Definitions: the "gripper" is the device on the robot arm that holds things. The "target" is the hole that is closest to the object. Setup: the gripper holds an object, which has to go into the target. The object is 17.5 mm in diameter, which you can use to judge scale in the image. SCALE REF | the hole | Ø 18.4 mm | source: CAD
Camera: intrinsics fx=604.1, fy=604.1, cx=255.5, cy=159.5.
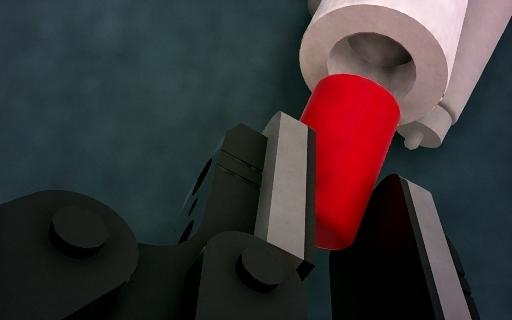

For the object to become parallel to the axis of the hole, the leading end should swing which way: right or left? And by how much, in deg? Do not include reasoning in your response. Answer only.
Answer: 2° left
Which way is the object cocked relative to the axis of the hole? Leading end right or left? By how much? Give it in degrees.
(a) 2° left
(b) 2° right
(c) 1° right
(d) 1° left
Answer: b
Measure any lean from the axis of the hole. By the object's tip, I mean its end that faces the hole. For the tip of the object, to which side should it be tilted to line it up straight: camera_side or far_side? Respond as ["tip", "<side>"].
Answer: ["tip", "far_side"]
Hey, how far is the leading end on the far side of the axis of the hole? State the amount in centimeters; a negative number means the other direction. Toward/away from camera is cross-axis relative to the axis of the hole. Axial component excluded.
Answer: -0.01
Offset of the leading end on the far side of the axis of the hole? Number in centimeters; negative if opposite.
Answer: -0.01
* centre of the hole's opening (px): (370, 70)
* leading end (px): (358, 99)
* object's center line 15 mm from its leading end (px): (332, 163)
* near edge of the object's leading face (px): (367, 74)
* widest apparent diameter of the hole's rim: 90 px
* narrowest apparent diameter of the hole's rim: 71 px
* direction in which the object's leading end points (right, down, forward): [0.40, -0.83, 0.39]
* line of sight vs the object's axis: 58°
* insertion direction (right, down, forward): [0.35, -0.69, 0.64]
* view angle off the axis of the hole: 39°
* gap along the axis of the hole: 0.96 cm
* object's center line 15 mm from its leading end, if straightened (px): (338, 151)
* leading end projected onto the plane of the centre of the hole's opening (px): (369, 69)
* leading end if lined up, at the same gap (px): (359, 99)
